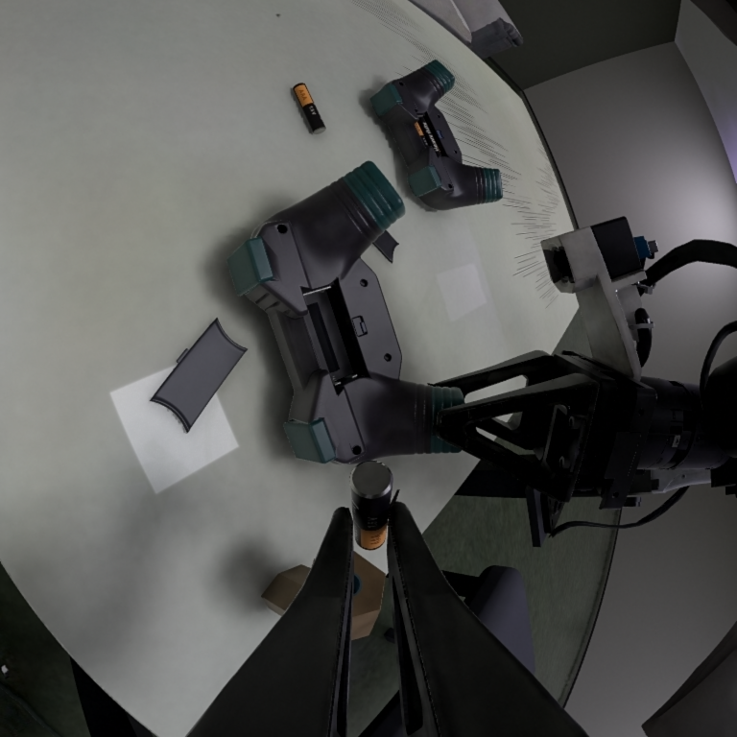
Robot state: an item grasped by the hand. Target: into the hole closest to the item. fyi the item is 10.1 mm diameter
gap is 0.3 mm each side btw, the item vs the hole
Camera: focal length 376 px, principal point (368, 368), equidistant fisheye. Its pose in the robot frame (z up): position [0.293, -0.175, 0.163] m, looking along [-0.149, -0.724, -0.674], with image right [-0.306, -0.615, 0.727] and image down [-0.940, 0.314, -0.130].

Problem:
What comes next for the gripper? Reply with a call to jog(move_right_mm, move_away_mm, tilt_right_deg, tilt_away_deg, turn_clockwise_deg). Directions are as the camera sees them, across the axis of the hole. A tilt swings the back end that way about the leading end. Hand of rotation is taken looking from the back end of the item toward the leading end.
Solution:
jog(-4.4, -3.1, 5, 18, 0)

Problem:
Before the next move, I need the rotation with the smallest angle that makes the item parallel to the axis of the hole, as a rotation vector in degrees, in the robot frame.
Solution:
[10, 4, -15]

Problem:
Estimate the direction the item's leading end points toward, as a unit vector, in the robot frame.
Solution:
[-0.76, -0.30, -0.58]

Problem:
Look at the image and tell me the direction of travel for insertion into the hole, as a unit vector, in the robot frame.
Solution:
[-0.84, 0.00, -0.54]

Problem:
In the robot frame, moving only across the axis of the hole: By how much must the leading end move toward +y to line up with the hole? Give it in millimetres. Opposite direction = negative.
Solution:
4.8

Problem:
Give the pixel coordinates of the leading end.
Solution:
(370, 537)

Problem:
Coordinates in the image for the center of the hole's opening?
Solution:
(345, 583)

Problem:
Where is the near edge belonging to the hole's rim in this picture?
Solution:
(342, 595)

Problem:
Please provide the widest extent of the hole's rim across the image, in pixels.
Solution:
28 px

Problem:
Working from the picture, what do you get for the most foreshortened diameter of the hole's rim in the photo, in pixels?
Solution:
23 px

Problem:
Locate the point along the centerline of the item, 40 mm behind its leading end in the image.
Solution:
(371, 486)

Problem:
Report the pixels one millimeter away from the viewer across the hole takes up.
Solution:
2.2

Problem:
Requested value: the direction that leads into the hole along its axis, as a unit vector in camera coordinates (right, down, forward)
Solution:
[-0.14, 0.86, 0.49]

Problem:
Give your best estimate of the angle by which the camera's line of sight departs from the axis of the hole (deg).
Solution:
27.7 deg

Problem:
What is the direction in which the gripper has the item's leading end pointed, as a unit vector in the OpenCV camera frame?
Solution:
[0.00, 0.69, 0.72]

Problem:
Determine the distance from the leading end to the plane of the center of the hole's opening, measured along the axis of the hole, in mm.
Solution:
31.0 mm

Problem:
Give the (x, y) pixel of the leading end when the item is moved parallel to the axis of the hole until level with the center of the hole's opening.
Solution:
(358, 579)

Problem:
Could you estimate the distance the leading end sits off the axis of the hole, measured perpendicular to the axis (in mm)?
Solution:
5.4 mm
